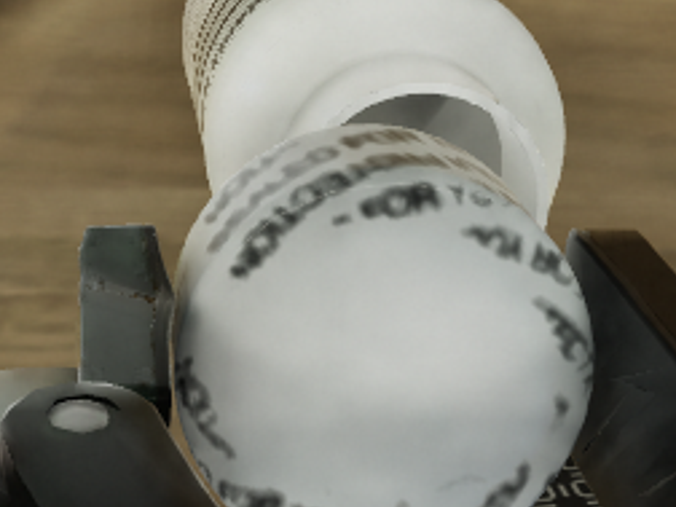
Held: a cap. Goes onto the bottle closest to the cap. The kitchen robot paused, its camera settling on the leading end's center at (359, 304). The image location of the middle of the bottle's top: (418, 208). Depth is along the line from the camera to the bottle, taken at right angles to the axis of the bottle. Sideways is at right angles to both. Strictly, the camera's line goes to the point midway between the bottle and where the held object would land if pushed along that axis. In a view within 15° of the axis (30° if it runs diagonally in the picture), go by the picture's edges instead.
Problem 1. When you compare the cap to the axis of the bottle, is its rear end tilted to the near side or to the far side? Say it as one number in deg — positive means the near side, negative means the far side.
1

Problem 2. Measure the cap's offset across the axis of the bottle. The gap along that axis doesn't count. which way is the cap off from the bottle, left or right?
left

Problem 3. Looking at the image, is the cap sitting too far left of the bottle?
Yes

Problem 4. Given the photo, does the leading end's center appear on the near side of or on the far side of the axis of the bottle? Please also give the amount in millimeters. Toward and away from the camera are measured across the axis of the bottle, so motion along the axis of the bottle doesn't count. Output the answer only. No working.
6.2 mm to the near side

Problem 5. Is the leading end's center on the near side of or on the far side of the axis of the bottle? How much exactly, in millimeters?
6.2 mm to the near side

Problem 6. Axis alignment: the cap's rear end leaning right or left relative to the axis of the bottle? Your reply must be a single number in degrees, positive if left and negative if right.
-1
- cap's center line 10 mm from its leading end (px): (378, 345)
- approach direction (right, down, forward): [-0.04, -0.29, 0.96]
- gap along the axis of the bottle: 29.5 mm
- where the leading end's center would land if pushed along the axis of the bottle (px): (319, 199)
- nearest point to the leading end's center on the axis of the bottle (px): (474, 315)
